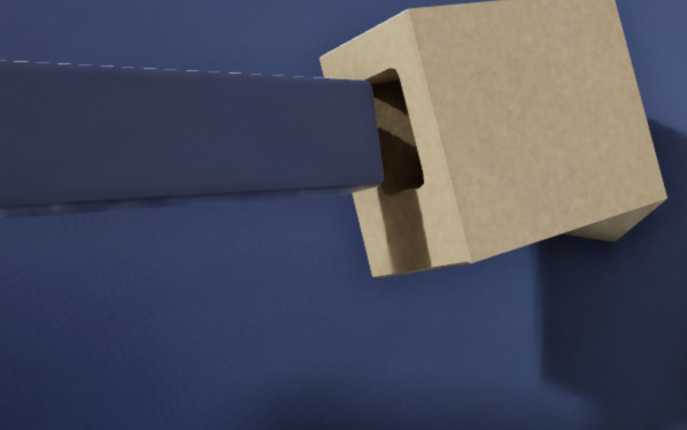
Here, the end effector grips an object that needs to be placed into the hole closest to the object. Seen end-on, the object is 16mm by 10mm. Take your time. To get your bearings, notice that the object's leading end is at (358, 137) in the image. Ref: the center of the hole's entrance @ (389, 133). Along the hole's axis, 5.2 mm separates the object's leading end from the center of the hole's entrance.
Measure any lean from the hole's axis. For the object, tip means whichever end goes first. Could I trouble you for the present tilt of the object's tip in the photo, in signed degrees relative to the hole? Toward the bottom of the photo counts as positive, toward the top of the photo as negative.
+8.2°
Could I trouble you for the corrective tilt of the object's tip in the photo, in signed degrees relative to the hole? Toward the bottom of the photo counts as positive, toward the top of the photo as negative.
-8.2°
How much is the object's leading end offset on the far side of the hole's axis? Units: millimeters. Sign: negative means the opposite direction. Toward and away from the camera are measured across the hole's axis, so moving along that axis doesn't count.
0
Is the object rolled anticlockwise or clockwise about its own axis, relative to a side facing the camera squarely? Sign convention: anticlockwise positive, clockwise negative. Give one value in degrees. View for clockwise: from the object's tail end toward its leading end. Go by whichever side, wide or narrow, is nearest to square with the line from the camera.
10.9
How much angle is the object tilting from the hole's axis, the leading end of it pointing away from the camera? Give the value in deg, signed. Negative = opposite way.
10.7
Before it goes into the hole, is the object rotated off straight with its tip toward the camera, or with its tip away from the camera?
It's rotated with its tip away from the camera.
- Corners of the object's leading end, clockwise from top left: (330, 92), (374, 77), (388, 185), (343, 196)
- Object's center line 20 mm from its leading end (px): (239, 138)
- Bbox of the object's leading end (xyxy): [330, 77, 388, 196]
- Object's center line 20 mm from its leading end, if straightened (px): (228, 162)
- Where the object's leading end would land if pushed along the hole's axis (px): (388, 131)
